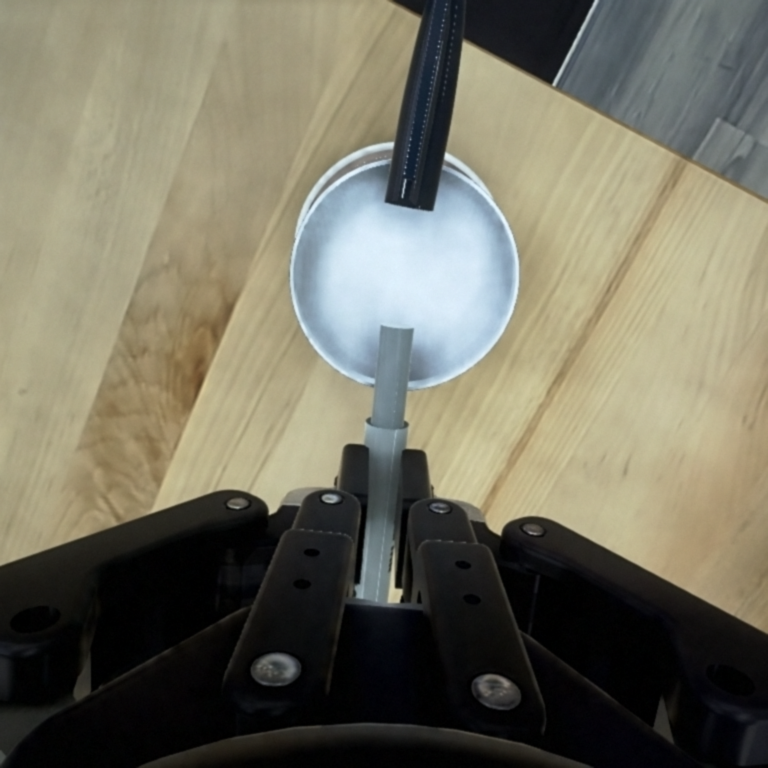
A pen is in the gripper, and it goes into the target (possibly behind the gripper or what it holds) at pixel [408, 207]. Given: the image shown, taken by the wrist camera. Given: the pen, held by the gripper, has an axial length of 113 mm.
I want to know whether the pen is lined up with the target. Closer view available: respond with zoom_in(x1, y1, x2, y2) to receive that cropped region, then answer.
zoom_in(260, 180, 600, 520)
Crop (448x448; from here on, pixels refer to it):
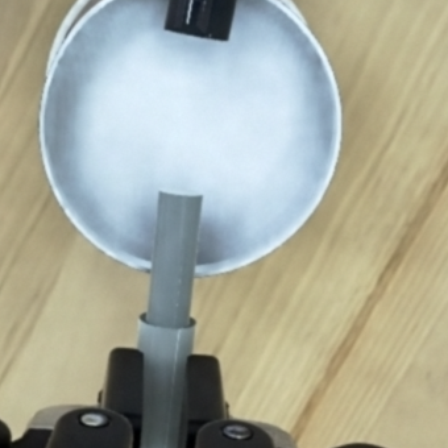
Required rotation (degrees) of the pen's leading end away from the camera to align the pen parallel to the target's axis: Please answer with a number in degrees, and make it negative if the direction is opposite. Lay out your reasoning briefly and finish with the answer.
Leading end at (180, 191)
50 mm back along its center line: (157, 424)
If it were straight, that would be at (137, 418)
The difference has a component of 3.0 px towards the camera
At about 2.07 px/mm, that's 3.0 / 2.07 = 1.4 mm
Its tail end leans asin(1.4 / 50) = 2° that way, so its leading end points away from the camera
Answer: -2
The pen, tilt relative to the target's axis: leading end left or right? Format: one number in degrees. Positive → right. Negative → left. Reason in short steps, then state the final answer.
Leading end at (180, 191)
50 mm back along its center line: (157, 424)
If it were straight, that would be at (137, 418)
The difference has a component of 19.8 px right
At about 4.68 px/mm, that's 19.8 / 4.68 = 4.2 mm
Its tail end leans asin(4.2 / 50) = 5° that way, so its leading end points left
Answer: -5
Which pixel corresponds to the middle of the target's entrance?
(195, 36)
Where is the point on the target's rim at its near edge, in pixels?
(195, 36)
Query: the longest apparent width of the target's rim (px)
55 px
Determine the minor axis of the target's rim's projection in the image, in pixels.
1 px
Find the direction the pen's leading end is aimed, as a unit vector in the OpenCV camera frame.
[0.10, -0.97, -0.24]
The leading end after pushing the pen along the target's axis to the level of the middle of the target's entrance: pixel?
(209, 39)
